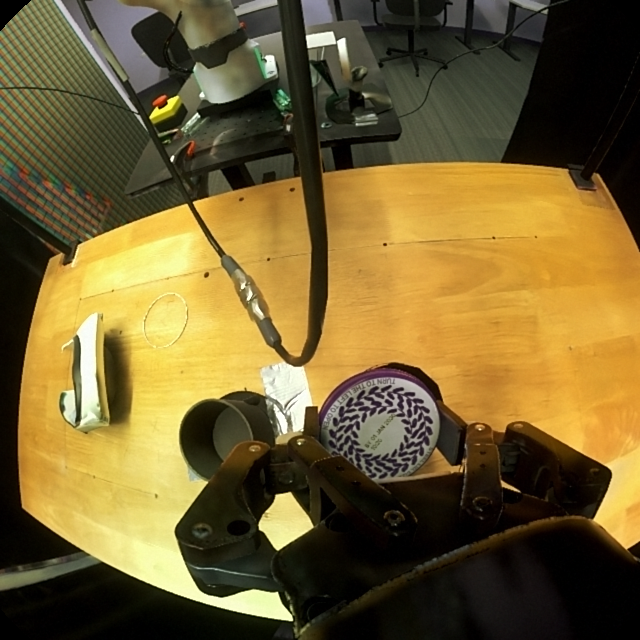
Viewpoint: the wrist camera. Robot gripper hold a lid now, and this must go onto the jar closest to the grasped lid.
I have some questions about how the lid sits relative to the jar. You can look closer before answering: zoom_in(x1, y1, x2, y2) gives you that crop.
zoom_in(260, 320, 500, 560)
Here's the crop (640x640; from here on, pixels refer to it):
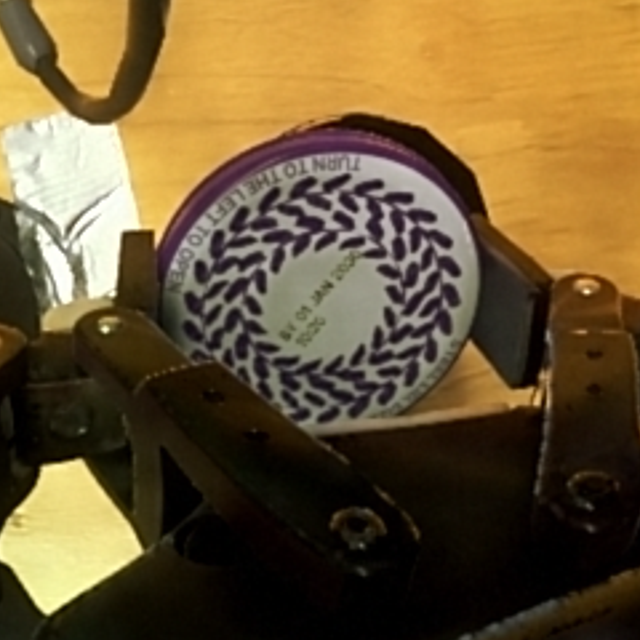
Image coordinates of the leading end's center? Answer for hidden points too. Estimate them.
(316, 289)
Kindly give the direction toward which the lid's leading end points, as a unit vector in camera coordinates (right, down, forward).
[-0.02, -0.08, 1.00]
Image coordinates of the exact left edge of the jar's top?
(226, 251)
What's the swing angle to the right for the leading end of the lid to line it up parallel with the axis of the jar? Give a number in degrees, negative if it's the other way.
10
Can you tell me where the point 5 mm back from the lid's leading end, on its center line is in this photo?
(321, 299)
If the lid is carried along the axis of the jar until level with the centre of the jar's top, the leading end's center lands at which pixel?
(315, 286)
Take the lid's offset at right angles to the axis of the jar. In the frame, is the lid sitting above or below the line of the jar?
Below
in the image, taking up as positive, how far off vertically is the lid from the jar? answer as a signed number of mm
-8.4 mm
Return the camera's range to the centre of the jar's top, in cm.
17.7 cm
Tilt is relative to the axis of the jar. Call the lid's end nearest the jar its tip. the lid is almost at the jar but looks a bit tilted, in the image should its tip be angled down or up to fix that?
its tip should be angled down.
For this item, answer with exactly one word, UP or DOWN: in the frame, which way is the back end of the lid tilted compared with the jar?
DOWN
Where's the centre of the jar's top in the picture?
(362, 246)
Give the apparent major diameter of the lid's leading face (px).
331 px
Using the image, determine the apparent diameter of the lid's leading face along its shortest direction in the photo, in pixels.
285 px
